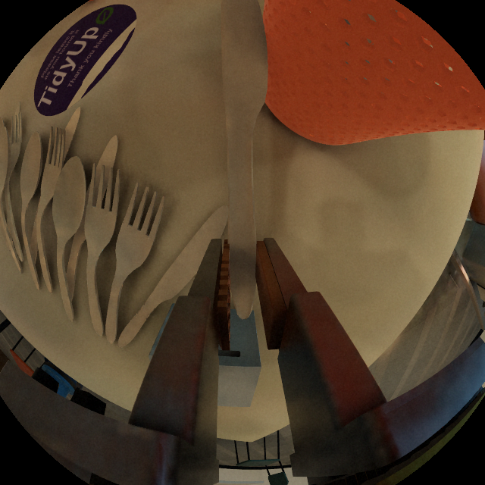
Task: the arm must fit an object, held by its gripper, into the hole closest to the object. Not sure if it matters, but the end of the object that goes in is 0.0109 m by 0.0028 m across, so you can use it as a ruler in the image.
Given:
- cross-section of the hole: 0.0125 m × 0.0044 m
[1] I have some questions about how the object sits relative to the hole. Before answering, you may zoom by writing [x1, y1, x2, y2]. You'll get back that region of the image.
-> [160, 240, 320, 400]
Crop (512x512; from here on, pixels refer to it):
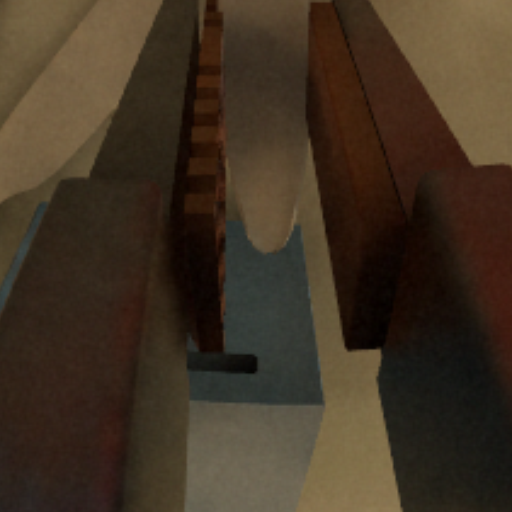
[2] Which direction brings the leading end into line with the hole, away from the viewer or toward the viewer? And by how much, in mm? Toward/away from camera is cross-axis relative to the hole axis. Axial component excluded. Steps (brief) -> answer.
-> Leading end at [269, 248], hole at [219, 362]
Gap along the axis ≈ 23.2 mm
Pushed straight in, it lands at [255, 352]
Its miss has a component of 13.5 px away from the viewer
Scale that way ≈ 4.37 px/mm
Offset = 13.5 / 4.37 = 3.1 mm
=> Toward, 3.1 mm
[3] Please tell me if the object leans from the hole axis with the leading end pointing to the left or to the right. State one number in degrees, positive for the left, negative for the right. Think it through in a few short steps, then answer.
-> Leading end at [269, 248]
30 mm back along its center line: [264, 69]
If it were straight, that would be at [292, 58]
The difference has a component of 27.2 px to the left
At about 8.22 px/mm, that's 27.2 / 8.22 = 3.3 mm
Its back end leans asin(3.3 / 30) = 6° that way, so its leading end points to the right
=> -6
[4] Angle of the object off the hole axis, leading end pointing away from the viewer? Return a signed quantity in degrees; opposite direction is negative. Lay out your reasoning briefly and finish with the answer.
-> If it were straight, the object would be seen about 51° from end-on
It's seen about 44° from end-on
Its back end leans 51 - 44 = 7° toward the viewer, so its leading end points away from the viewer
=> 7
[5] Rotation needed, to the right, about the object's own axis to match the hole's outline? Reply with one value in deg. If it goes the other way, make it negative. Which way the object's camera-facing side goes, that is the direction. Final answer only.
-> -1
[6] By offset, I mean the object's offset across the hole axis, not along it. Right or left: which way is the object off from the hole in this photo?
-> It's off to the right.
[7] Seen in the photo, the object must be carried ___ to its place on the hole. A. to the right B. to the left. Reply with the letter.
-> B
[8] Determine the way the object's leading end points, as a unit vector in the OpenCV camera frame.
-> [0.02, 0.92, 0.40]
